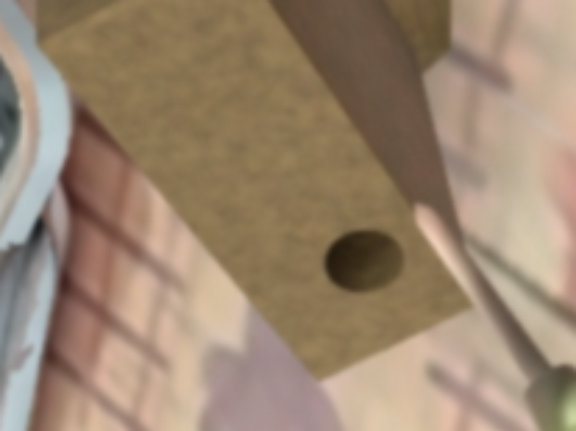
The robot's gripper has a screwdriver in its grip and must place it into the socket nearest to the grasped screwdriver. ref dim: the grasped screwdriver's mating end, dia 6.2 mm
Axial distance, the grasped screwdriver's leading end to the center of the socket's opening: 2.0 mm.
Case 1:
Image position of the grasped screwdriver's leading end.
(417, 203)
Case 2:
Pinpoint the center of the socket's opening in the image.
(364, 261)
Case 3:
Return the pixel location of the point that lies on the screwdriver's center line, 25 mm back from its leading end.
(541, 374)
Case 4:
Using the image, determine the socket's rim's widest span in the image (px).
80 px
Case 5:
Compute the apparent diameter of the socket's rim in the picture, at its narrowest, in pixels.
62 px
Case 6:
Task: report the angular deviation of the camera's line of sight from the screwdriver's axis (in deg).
48.9 degrees
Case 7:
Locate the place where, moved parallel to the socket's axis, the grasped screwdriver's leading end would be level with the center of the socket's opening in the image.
(414, 191)
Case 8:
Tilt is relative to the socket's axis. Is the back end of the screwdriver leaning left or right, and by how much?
Right, 17.8°
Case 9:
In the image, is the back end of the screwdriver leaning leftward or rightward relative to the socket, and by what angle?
Rightward, 17.8°
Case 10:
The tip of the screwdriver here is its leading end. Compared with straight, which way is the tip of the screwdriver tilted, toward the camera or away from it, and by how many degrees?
Toward the camera, 8.4°
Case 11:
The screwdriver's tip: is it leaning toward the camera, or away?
toward
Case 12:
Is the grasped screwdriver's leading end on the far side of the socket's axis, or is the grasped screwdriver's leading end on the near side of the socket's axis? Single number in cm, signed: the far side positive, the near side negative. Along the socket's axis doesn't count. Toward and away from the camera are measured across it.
-0.74
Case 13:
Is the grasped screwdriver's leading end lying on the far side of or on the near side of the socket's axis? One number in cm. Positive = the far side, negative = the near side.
-0.74
